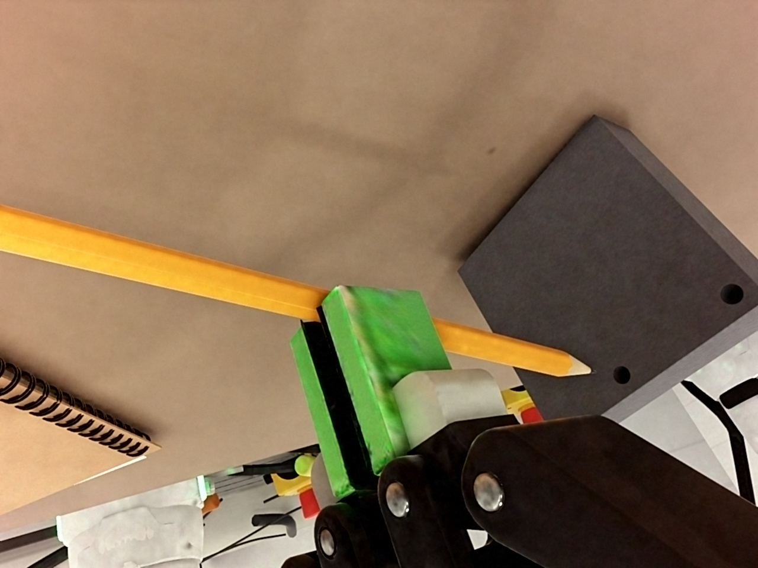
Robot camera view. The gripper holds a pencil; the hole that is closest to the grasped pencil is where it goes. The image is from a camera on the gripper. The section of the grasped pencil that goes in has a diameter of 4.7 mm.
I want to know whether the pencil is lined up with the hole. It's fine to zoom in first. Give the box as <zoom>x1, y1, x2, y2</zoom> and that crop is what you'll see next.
<zoom>550, 290, 710, 450</zoom>
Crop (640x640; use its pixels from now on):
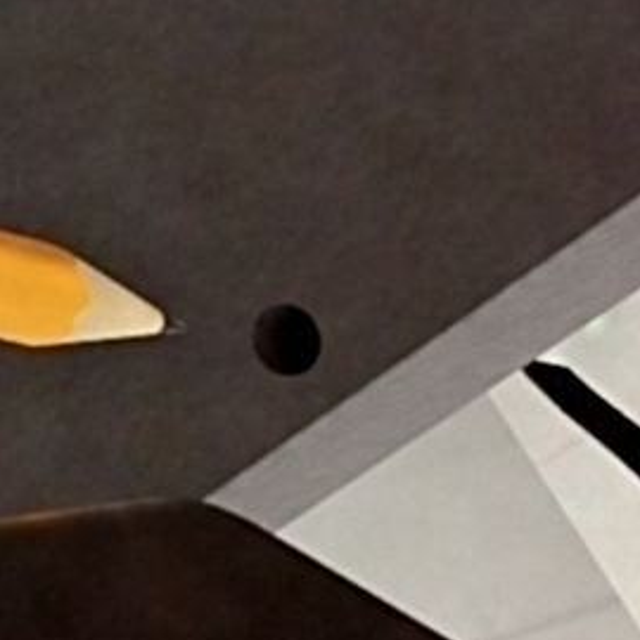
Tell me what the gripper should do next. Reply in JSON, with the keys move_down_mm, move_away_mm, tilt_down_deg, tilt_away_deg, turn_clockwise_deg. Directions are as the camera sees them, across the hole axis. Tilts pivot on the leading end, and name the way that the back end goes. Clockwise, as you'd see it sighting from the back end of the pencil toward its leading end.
{"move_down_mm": 1.3, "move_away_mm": 4.1, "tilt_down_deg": 11, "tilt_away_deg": -5, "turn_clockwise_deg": 0}
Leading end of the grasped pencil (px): (187, 329)
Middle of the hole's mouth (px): (286, 340)
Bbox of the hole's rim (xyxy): [252, 304, 320, 376]
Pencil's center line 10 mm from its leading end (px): (99, 308)
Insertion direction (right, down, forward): [0.79, 0.06, 0.61]
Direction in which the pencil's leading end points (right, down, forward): [0.84, 0.24, 0.49]
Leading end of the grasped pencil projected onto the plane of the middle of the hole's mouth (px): (330, 321)
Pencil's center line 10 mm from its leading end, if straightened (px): (111, 334)
